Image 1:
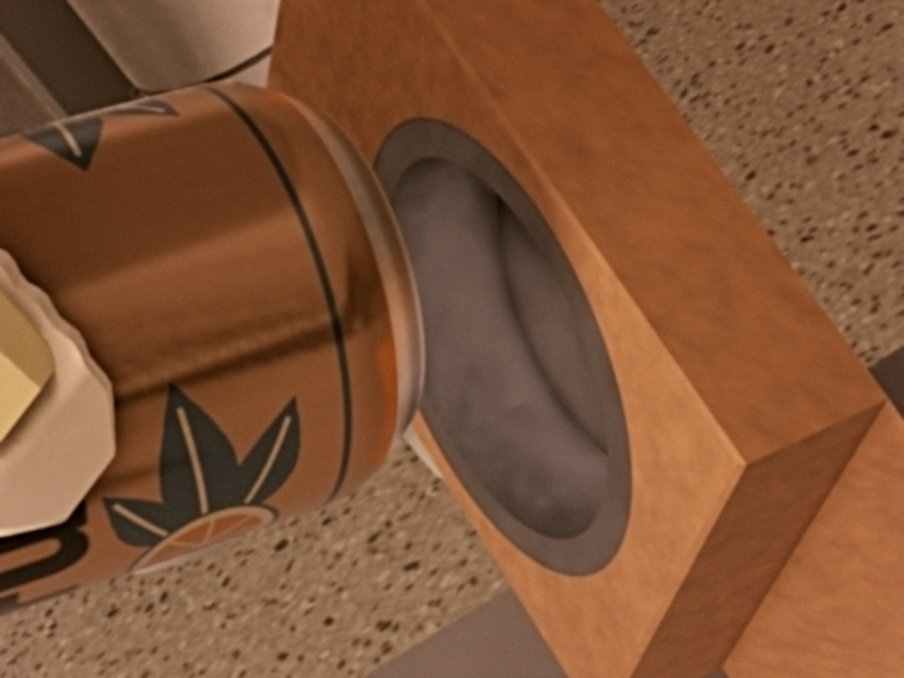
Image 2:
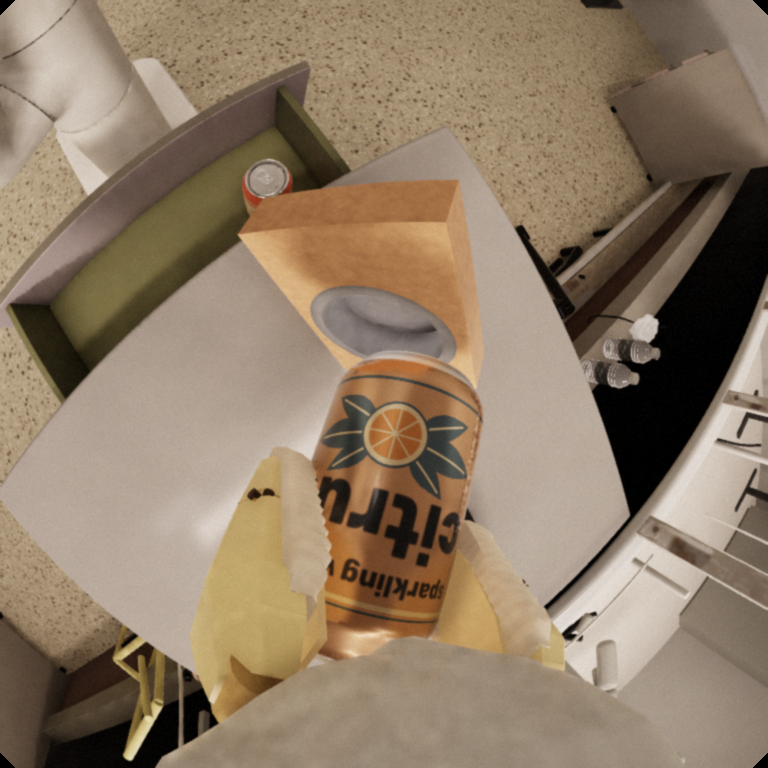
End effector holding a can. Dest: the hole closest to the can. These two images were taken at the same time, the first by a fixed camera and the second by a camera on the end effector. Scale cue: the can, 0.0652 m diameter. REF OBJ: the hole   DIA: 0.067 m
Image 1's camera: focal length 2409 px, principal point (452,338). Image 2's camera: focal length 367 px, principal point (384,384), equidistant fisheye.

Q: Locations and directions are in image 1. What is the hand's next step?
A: Tilt the can's tail end 4° down in the image, pivoting on its leading end. Shift the can 20.2 mm down in the image and 22.3 mm away from the camera. Then push it straight in.
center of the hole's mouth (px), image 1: (491,350)
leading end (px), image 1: (343,272)
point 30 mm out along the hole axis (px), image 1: (332,416)
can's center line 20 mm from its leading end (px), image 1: (223,308)
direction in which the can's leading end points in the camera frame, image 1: [0.87, -0.28, 0.41]
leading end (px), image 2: (416,382)
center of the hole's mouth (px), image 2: (381,334)
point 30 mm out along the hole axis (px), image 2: (363,385)
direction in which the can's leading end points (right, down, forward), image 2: [0.27, -0.87, 0.42]
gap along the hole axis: 27.7 mm
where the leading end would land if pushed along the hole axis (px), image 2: (431,331)
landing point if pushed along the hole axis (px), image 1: (497,211)
